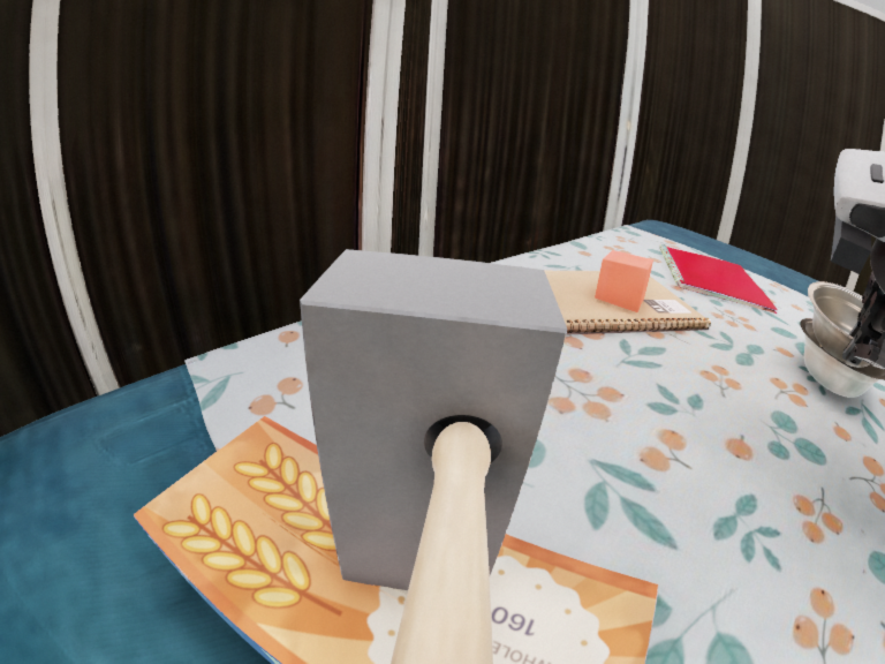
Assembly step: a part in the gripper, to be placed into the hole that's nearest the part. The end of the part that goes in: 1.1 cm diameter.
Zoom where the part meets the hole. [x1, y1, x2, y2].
[260, 320, 590, 650]
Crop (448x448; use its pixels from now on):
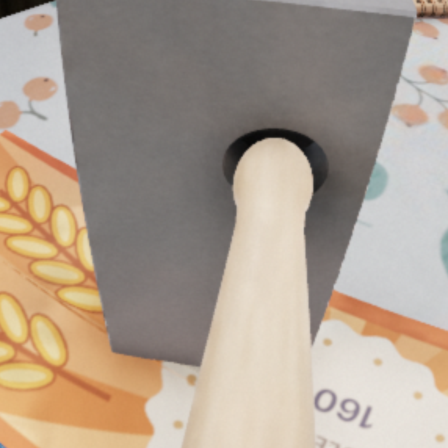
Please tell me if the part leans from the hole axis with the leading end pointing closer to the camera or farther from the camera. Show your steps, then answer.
If it were straight, the part would be seen about 42° from end-on
It's seen about 49° from end-on
Its tail end leans 49 - 42 = 7° farther from the camera, so its leading end points closer to the camera
Answer: Closer
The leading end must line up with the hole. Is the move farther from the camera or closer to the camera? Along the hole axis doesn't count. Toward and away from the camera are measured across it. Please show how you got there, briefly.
Leading end at (276, 145), hole at (275, 168)
Gap along the axis ≈ 0.9 mm
Pushed straight in, it lands at (276, 141)
Its miss has a component of 27.4 px closer to the camera
Scale that way ≈ 4.78 px/mm
Offset = 27.4 / 4.78 = 5.7 mm
Answer: Farther
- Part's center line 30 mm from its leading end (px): (260, 336)
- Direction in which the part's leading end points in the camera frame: [0.09, -0.59, 0.80]
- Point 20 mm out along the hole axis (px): (268, 273)
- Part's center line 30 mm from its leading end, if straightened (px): (264, 322)
